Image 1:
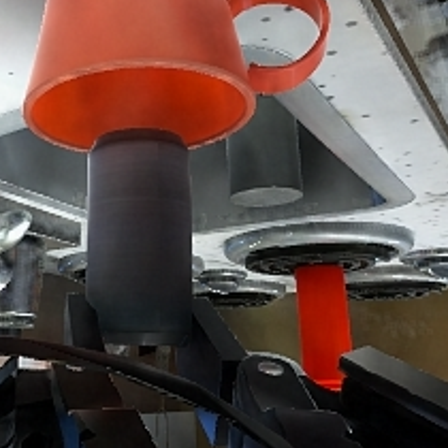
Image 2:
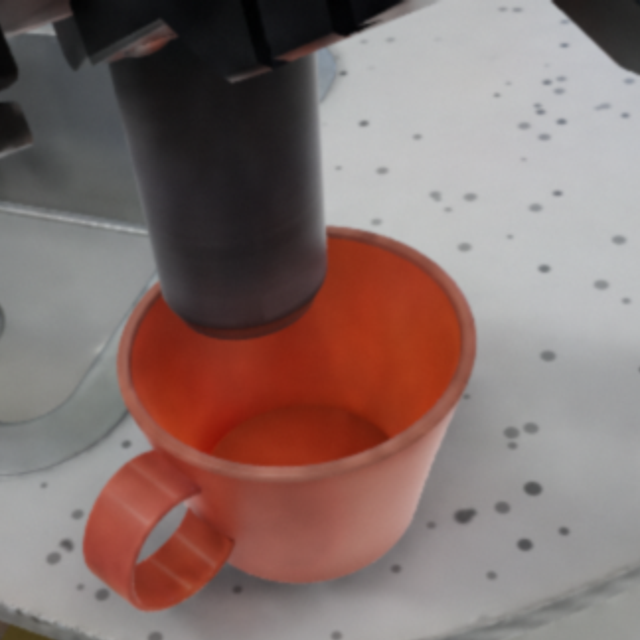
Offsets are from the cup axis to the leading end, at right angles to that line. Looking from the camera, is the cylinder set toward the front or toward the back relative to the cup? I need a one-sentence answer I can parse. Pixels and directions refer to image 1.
It is set toward the back.
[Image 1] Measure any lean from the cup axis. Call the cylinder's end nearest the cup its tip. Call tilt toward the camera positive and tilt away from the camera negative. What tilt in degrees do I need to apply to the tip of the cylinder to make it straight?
-3°
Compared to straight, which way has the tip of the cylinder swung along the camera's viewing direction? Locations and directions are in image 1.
Toward the camera
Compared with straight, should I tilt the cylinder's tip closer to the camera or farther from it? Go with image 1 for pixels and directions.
Farther from the camera.
